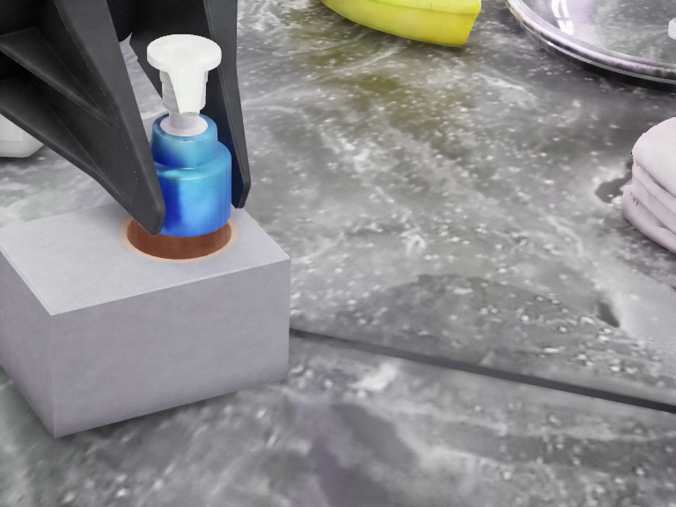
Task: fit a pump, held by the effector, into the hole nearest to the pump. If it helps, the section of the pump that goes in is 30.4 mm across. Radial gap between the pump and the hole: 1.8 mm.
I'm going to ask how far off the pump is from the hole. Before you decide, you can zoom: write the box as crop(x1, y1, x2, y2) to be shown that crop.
crop(0, 0, 330, 330)
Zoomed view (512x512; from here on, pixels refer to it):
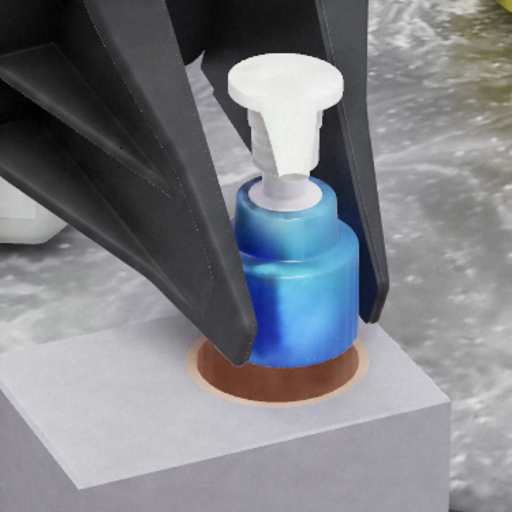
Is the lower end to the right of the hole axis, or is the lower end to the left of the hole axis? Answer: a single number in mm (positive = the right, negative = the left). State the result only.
1
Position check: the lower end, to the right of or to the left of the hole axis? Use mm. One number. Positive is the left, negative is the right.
-1
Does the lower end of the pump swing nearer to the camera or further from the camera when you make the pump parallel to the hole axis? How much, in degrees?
0 degrees
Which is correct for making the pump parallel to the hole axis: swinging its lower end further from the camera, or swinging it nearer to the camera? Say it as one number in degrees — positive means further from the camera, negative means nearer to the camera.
0
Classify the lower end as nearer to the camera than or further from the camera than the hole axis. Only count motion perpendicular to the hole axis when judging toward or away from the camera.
nearer
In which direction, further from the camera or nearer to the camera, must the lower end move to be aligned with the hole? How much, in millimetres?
further, 3 mm
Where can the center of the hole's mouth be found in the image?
(277, 360)
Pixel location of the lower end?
(284, 332)
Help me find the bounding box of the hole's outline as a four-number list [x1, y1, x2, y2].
[196, 319, 358, 402]
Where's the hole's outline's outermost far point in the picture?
(277, 319)
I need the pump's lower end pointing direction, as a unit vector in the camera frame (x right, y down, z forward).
[-0.04, 0.86, 0.51]
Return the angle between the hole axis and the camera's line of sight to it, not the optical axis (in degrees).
60 degrees
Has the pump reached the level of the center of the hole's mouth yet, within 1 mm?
no
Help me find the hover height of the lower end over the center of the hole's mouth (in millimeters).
8 mm
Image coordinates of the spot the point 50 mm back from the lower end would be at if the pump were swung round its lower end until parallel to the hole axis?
(285, 114)
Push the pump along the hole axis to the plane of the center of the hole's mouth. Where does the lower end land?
(284, 366)
